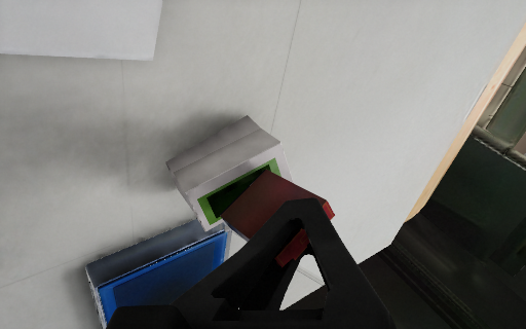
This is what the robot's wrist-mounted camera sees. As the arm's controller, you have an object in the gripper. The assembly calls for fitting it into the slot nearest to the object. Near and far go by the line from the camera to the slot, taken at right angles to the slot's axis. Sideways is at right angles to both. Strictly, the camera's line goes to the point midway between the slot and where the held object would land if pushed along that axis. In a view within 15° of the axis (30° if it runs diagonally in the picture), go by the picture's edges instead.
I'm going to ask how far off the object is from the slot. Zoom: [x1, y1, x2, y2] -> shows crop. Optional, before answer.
[150, 110, 340, 300]
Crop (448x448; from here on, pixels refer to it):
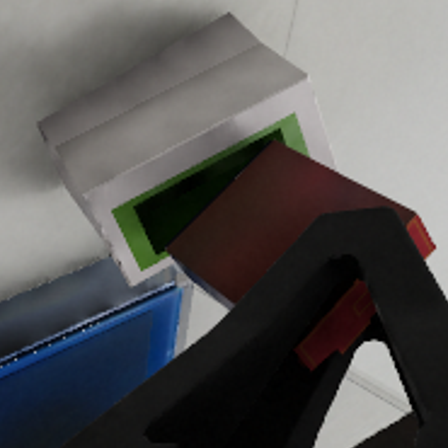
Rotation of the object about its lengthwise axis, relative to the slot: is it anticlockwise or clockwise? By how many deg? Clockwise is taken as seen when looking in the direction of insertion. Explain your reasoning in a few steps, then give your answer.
Across its leading end, its midline runs from (174, 262) to (281, 153)
Matched to the slot, that would run from (166, 250) to (286, 165)
So it's rolled about 12° anticlockwise
Answer: anticlockwise, 12°
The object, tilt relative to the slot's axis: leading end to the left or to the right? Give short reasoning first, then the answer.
Leading end at (228, 206)
30 mm back along its center line: (320, 265)
If it were straight, that would be at (295, 280)
The difference has a component of 29.0 px to the right
At about 5.55 px/mm, that's 29.0 / 5.55 = 5.2 mm
Its tail end leans asin(5.2 / 30) = 10° that way, so its leading end points to the left
Answer: left
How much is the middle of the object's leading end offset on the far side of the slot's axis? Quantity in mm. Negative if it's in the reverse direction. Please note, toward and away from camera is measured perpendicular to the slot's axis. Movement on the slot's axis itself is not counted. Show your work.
Leading end at (228, 206), slot at (218, 191)
Gap along the axis ≈ 7.4 mm
Pushed straight in, it lands at (215, 191)
Its miss has a component of 2.3 px nearer to the camera
Scale that way ≈ 3.84 px/mm
Offset = 2.3 / 3.84 = 0.6 mm
Answer: -0.6
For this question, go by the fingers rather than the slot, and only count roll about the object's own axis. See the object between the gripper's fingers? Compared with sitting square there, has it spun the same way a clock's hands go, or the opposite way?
It has spun the opposite way to a clock's hands, by 11°.
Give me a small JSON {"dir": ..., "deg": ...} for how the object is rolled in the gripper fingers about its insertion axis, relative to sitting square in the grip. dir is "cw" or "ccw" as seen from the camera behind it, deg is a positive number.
{"dir": "ccw", "deg": 11}
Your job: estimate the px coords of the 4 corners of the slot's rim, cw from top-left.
(132, 206), (280, 127), (297, 177), (156, 256)
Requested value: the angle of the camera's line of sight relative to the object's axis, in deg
41°
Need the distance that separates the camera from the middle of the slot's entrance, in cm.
19.7 cm
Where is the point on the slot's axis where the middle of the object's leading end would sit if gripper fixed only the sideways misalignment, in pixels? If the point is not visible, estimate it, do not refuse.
(232, 206)
